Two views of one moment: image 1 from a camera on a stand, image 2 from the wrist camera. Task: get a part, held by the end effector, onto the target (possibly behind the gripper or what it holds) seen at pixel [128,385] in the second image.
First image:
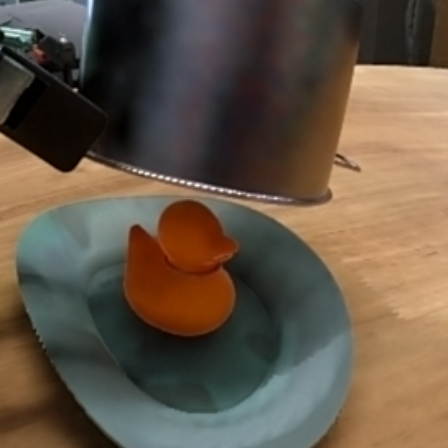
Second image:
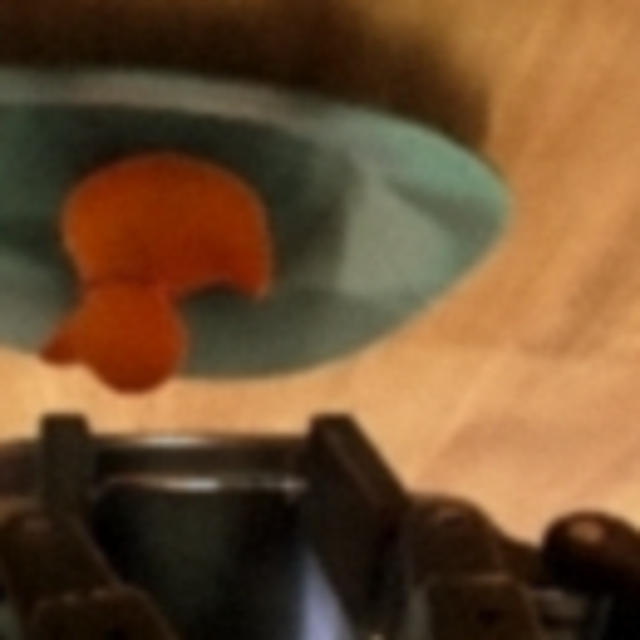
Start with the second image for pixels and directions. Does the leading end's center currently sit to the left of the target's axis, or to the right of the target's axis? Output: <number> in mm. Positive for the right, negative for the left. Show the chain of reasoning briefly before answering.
Leading end at (157, 460), target at (128, 385)
Gap along the axis ≈ 13.2 mm
Pushed straight on, it lands at (161, 405)
Its miss has a component of 35.2 px to the right
Scale that way ≈ 4.6 px/mm
Offset = 35.2 / 4.6 = 7.7 mm
Answer: +7.7

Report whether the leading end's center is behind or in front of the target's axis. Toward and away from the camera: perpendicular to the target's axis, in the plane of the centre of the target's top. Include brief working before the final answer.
The second image: leading end at (157, 460), target at (128, 385)
The first image: leading end at (200, 160), target at (188, 205)
Let g be the gap along the axis, d the offset away from the second image's camera, and s the offset to the right in the second image
s ≈ 7.7 mm
In the second image it looks 15.6 mm out along the axis: 0.91 g + 0.42 d - 0.01 s = 15.6
In the first image it looks 4.1 mm across the axis (right is positive): 0.88 d - 0.48 s = 4.1
Solving: g = 13.1 mm, d = 8.9 mm
Answer: behind

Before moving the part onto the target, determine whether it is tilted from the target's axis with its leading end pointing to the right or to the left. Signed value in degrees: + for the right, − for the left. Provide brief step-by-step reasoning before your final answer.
Leading end at (157, 460)
30 mm back along its center line: (159, 599)
If it were straight, that would be at (145, 595)
The difference has a component of 15.1 px to the right
At about 4.79 px/mm, that's 15.1 / 4.79 = 3.2 mm
Its back end leans asin(3.2 / 30) = 6° that way, so its leading end points to the left
Answer: -6

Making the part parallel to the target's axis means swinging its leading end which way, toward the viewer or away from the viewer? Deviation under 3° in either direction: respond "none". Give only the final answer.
away

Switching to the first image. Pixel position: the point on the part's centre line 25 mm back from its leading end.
(211, 93)

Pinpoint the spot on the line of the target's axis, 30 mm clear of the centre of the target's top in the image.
(188, 127)

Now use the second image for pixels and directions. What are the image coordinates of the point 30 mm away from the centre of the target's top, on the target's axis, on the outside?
(114, 519)

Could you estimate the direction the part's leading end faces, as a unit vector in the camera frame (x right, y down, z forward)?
[0.00, -0.96, 0.29]

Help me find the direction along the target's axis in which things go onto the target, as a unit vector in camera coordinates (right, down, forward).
[0.11, -0.85, 0.51]

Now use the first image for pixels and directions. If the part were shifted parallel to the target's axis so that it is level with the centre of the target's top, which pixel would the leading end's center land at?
(199, 192)
